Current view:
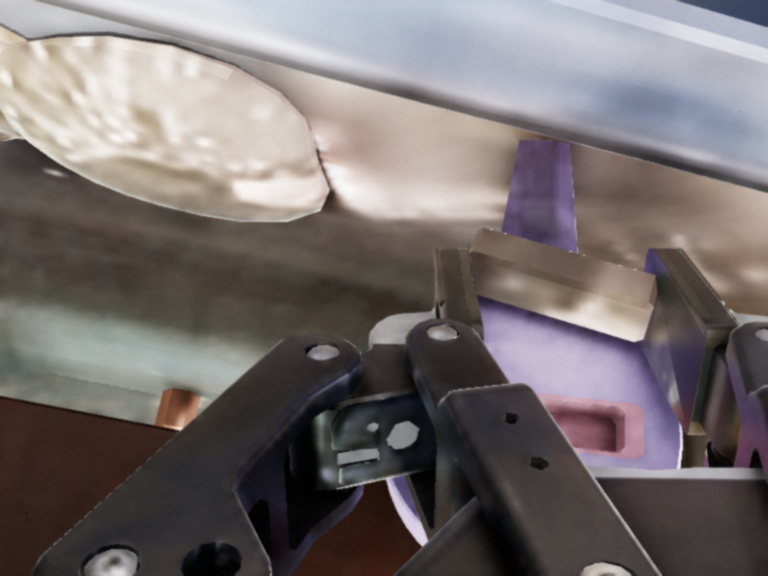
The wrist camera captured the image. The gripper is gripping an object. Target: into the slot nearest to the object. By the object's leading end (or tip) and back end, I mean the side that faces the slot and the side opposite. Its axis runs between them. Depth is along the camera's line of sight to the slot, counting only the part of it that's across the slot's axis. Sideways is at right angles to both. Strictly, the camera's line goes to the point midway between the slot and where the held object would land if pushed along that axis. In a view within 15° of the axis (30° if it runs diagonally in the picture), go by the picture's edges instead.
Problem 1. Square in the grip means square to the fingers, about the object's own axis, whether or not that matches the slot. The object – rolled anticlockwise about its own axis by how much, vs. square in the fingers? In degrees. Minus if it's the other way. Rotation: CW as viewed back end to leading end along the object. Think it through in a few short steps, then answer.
Across its leading end, its midline runs from (472, 279) to (645, 330)
Square in the fingers, that would run from (467, 304) to (645, 303)
So it's rolled about 21° clockwise
=> -21
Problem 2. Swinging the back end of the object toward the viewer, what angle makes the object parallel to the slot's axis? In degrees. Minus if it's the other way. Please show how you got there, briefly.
If it were straight, the object would be seen about 26° from end-on
It's seen about 36° from end-on
Its back end leans 36 - 26 = 10° away from the viewer, so its leading end points toward the viewer
=> 10
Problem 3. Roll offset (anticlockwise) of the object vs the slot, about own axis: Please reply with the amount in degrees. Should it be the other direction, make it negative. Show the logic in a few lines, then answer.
Across its leading end, its midline runs from (472, 279) to (645, 330)
Matched to the slot, that would run from (467, 295) to (647, 312)
So it's rolled about 14° clockwise
=> -14
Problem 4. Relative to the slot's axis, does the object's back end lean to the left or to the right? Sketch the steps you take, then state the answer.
Leading end at (556, 303)
10 mm back along its center line: (562, 276)
If it were straight, that would be at (563, 283)
The difference has a component of 2.8 px to the left
At about 4.98 px/mm, that's 2.8 / 4.98 = 0.6 mm
Its back end leans asin(0.6 / 10) = 3° that way, so its leading end points to the right
=> left
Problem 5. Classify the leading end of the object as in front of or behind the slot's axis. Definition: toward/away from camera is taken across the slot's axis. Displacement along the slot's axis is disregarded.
behind
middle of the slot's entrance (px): (528, 418)
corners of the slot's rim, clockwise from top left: (435, 386), (624, 407), (624, 453), (430, 430)
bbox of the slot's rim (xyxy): [430, 386, 624, 453]
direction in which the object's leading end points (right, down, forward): [0.04, 0.58, 0.81]
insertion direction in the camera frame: [0.05, 0.44, 0.90]
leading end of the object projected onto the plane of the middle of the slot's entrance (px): (553, 310)
